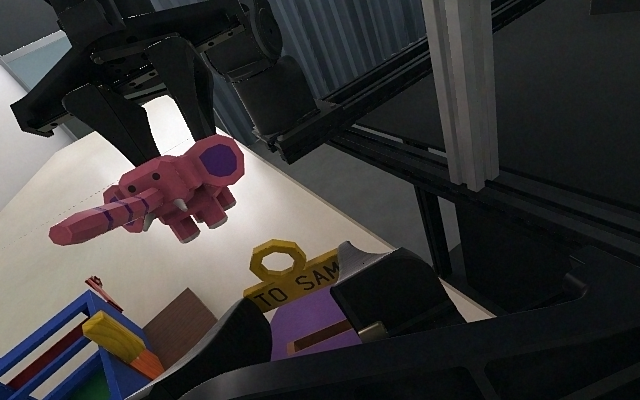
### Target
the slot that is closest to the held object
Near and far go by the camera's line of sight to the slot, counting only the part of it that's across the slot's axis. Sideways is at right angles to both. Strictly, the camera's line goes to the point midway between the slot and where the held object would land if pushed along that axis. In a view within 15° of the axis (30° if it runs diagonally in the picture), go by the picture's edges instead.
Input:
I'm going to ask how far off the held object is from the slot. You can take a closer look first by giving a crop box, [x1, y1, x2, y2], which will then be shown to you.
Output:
[180, 150, 430, 400]
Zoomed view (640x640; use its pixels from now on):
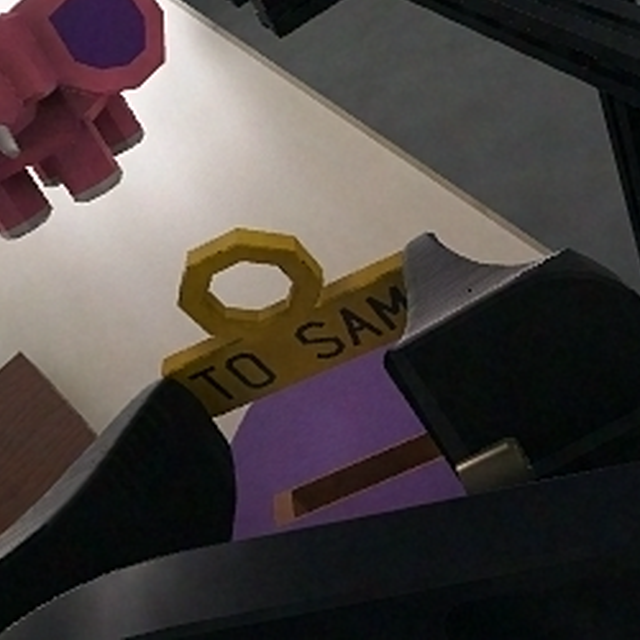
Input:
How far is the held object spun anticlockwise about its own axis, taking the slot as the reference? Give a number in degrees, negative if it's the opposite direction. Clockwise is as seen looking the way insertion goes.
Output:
-6
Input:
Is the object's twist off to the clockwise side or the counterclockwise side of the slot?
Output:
clockwise
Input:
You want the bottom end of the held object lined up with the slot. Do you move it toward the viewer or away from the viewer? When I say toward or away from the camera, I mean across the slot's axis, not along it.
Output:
Toward
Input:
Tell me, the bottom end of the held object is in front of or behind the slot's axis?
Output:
Behind
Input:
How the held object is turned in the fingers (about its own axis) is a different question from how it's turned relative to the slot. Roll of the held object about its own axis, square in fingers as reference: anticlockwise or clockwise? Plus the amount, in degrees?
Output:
7° clockwise
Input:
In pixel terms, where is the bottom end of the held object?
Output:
[325, 363]
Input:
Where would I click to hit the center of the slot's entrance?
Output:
[409, 454]
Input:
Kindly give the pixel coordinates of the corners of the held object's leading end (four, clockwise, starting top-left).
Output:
[214, 402], [442, 303], [446, 320], [213, 420]
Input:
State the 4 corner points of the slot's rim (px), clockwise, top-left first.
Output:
[290, 490], [523, 391], [534, 416], [294, 518]
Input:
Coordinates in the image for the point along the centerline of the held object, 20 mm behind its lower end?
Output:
[268, 304]
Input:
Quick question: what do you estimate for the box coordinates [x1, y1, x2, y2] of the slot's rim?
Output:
[290, 391, 534, 518]
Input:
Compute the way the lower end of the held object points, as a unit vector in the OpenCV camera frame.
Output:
[0.47, 0.67, 0.57]
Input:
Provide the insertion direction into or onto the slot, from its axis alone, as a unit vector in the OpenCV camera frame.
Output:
[0.38, 0.75, 0.54]
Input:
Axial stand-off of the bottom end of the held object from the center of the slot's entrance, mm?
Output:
28.3 mm
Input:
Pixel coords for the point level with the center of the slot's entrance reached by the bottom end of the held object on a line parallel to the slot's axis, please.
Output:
[380, 443]
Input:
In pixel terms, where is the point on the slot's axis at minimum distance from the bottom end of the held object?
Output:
[355, 372]
